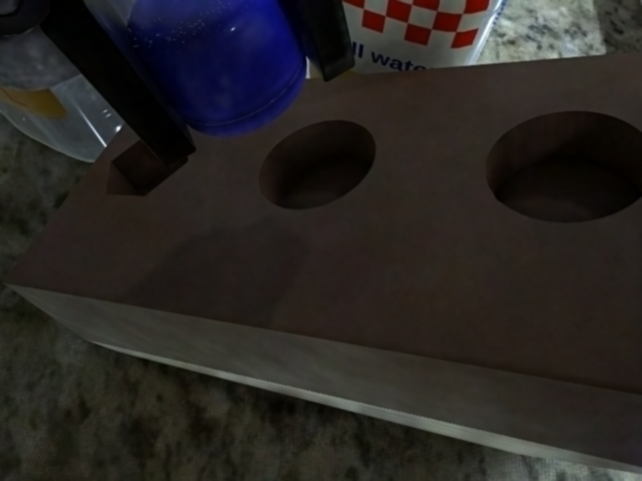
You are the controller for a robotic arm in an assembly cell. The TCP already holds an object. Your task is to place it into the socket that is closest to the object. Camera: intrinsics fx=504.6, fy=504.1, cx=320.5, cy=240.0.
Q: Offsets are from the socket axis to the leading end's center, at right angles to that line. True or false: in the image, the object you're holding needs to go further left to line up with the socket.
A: False
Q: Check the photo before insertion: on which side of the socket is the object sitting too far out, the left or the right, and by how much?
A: The left, 7 mm
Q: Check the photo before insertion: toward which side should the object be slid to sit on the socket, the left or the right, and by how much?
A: The right, 7 mm
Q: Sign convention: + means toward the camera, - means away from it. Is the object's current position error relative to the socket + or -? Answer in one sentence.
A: The error is +.
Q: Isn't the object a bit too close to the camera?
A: Yes
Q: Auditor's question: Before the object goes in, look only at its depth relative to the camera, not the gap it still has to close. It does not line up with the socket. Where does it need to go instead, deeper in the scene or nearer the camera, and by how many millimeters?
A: Deeper in the scene, 3 mm
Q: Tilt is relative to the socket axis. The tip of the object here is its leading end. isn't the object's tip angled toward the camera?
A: no
